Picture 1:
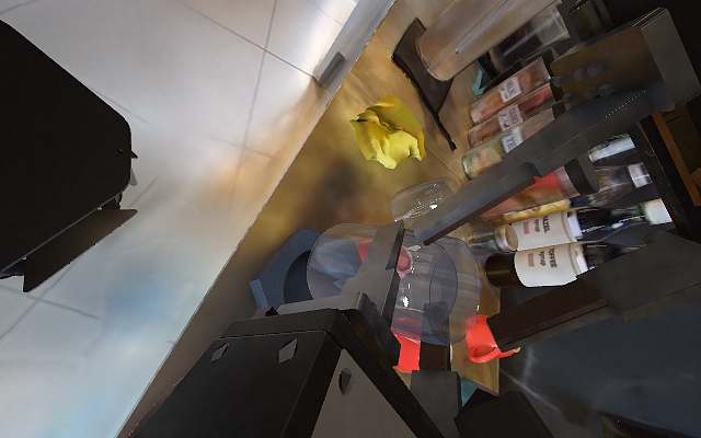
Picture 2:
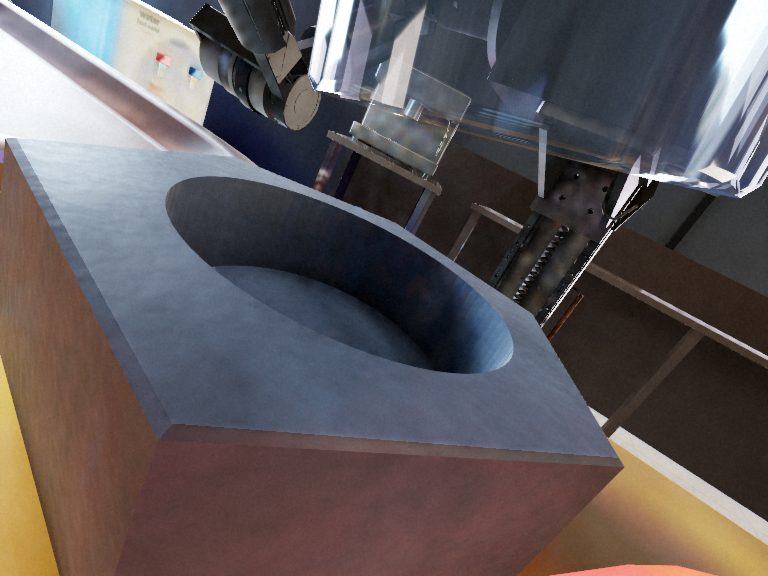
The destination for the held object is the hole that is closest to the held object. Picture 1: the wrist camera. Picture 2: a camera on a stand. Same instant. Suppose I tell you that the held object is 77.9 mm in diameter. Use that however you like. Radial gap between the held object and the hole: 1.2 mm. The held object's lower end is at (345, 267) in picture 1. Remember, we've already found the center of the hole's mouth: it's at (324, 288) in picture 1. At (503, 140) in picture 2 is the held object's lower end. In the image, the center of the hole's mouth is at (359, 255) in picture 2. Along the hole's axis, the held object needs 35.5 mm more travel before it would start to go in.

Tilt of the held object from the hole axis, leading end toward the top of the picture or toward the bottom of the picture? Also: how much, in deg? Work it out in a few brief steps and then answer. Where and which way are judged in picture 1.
Leading end at (345, 267)
50 mm back along its center line: (386, 276)
If it were straight, that would be at (382, 260)
The difference has a component of 15.9 px toward the bottom of the picture
At about 1.43 px/mm, that's 15.9 / 1.43 = 11.1 mm
Its tail end leans asin(11.1 / 50) = 13° that way, so its leading end points toward the top of the picture
Answer: up, 13°
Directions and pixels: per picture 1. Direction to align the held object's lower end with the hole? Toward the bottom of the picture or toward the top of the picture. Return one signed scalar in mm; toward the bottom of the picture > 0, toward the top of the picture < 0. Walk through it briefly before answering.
Leading end at (345, 267), hole at (324, 288)
Gap along the axis ≈ 35.5 mm
Pushed straight in, it lands at (326, 271)
Its miss has a component of 16.0 px toward the top of the picture
Scale that way ≈ 1.04 px/mm
Offset = 16.0 / 1.04 = 15.4 mm
Answer: +15.4
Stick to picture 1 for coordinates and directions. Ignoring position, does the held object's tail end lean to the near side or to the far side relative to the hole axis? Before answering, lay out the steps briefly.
If it were straight, the held object would be seen about 33° from end-on
It's seen about 36° from end-on
Its tail end leans 36 - 33 = 3° to the far side, so its leading end points to the near side
Answer: far side
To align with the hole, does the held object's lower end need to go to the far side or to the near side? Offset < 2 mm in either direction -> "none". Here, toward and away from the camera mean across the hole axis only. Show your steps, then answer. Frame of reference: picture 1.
Picture 1: leading end at (345, 267), hole at (324, 288)
Picture 2: leading end at (503, 140), hole at (359, 255)
Let g be the gap along the axis, d the offset away from picture 1's camera, and s the offset downward in picture 1
s ≈ -15.4 mm
In picture 1 it looks 19.9 mm out along the axis: 0.46 g + 0.89 d + 0.06 s = 19.9
In picture 2 it looks 33.1 mm out along the axis: 0.96 g - 0.29 d - 0.04 s = 33.1
Solving: g = 35.4 mm, d = 5.1 mm
Answer: near side
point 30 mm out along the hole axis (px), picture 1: (339, 286)
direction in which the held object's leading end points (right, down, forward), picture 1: [-0.60, 0.04, 0.80]
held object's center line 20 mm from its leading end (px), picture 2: (544, 21)
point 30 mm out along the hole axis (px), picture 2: (419, 130)
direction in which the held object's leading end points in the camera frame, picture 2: [-0.23, 0.88, 0.41]
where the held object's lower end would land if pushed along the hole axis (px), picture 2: (420, 288)
